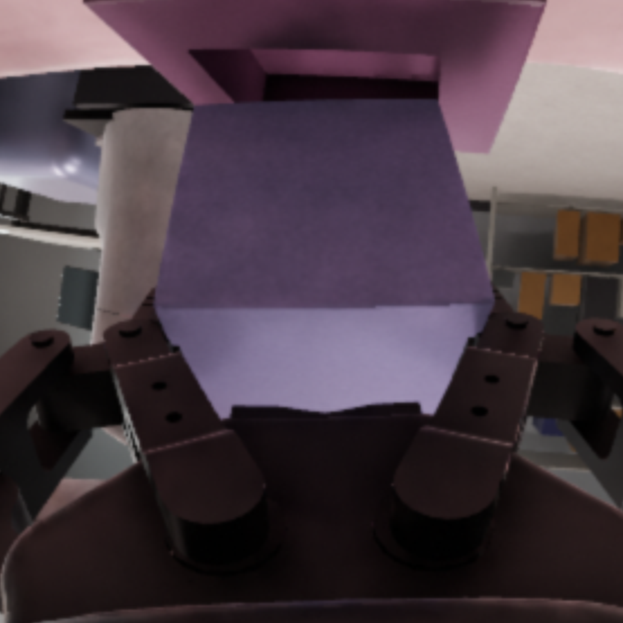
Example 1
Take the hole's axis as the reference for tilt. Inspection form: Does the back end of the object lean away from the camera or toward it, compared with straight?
The back end leans 35.1° toward the camera.

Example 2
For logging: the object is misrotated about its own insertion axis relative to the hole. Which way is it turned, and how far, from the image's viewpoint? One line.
clockwise 7.8 degrees

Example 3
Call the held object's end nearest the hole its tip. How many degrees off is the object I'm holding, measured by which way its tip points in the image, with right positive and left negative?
-6.1°

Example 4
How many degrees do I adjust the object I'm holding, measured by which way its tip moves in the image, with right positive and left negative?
6.1°

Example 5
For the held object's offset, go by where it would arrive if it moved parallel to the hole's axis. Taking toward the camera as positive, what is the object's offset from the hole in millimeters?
-4.7 mm

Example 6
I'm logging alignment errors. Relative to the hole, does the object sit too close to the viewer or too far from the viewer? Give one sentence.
It sits too far from the viewer.
